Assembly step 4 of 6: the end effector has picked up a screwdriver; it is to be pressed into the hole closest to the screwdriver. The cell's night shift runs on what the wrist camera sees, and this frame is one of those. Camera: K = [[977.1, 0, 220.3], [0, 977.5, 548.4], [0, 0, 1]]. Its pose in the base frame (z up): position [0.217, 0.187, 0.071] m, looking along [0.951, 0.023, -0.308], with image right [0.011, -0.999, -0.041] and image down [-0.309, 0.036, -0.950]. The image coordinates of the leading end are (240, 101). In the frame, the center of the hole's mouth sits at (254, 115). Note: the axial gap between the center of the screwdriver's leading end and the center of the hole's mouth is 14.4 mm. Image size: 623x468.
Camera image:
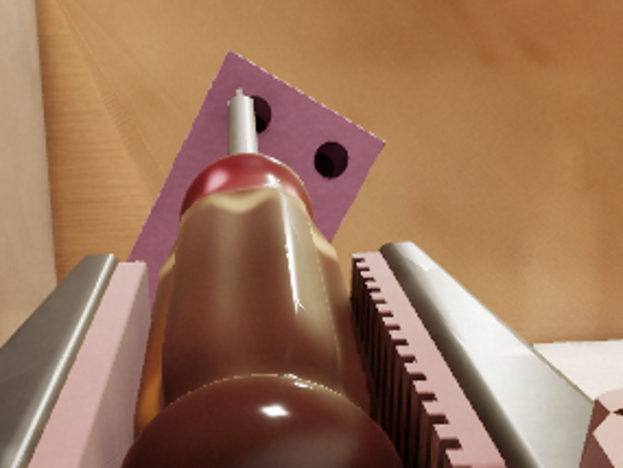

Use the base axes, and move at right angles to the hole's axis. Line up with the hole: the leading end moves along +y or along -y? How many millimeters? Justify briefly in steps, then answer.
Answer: Move right ≈ 3.6 mm, along [0.00, -1.00, -0.04]
Move down in the image ≈ 1.5 mm, along [0.00, 0.04, -1.00]
y: 3.6 × -1.0 + 1.5 × 0.04 = -3.5 mm
Final answer: 3.5 mm -y
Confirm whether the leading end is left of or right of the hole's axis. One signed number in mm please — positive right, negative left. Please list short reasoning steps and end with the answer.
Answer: Leading end at (240, 101), hole at (254, 115)
Gap along the axis ≈ 14.4 mm
Pushed straight in, it lands at (239, 108)
Its miss has a component of 14.3 px left
Scale that way ≈ 3.98 px/mm
Offset = 14.3 / 3.98 = 3.6 mm
Final answer: -3.6
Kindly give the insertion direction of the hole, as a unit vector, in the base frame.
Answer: [1.00, 0.00, 0.00]
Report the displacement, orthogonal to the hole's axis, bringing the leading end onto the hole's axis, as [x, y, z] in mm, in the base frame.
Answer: [0.0, -3.5, -1.7]
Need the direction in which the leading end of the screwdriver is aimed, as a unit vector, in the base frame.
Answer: [0.96, -0.01, 0.27]
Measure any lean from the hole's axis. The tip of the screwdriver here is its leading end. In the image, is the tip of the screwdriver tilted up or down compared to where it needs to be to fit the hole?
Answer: up
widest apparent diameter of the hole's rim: 38 px
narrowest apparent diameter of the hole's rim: 35 px
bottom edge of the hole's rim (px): (253, 134)
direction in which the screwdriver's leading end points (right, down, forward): [0.01, -0.56, 0.83]
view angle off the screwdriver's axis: 9°
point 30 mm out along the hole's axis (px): (257, 99)
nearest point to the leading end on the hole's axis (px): (255, 108)
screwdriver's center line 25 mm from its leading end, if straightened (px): (241, 86)
